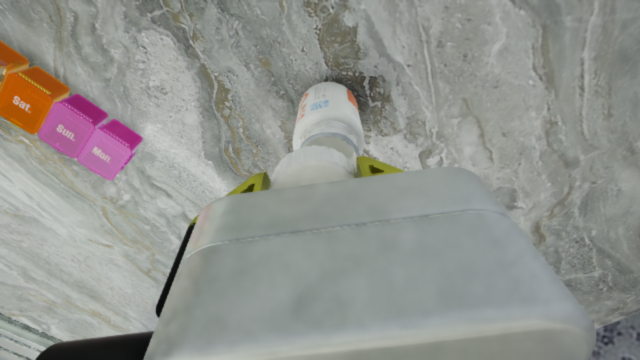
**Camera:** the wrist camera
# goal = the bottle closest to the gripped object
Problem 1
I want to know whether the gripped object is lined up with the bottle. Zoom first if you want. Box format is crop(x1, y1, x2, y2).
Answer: crop(230, 70, 430, 270)
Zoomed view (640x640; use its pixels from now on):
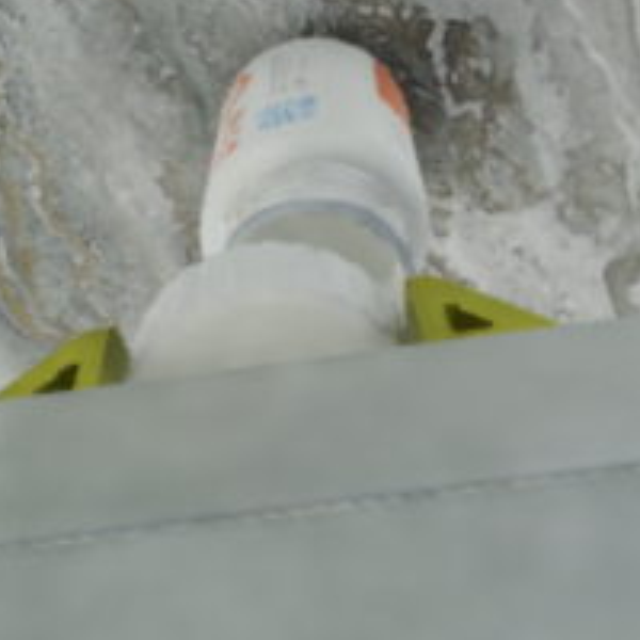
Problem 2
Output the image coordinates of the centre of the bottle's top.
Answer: (315, 292)
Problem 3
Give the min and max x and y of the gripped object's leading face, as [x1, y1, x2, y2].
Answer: [131, 241, 414, 493]
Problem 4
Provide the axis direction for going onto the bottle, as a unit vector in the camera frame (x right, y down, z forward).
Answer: [0.02, -0.54, 0.84]
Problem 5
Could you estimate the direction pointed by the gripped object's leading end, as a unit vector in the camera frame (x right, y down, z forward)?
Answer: [-0.02, -0.43, 0.90]
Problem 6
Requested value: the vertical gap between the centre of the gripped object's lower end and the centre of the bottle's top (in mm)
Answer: 30.9
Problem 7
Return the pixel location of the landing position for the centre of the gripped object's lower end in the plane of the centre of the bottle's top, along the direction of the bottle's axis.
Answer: (278, 272)
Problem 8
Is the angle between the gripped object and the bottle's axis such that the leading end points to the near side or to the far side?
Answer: far side
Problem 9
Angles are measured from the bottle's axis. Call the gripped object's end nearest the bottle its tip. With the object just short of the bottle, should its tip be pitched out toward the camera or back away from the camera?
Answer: Out toward the camera
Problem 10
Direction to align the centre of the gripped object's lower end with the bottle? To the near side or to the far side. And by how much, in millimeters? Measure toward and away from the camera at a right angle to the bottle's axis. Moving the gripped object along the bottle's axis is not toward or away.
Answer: 3.7 mm to the far side
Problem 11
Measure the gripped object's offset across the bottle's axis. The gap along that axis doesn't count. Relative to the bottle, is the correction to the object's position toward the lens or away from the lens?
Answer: Away from the lens
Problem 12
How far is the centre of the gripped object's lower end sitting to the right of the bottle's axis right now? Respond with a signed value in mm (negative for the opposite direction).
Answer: -6.4
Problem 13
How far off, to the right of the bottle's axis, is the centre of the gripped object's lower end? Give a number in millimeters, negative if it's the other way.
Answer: -6.4
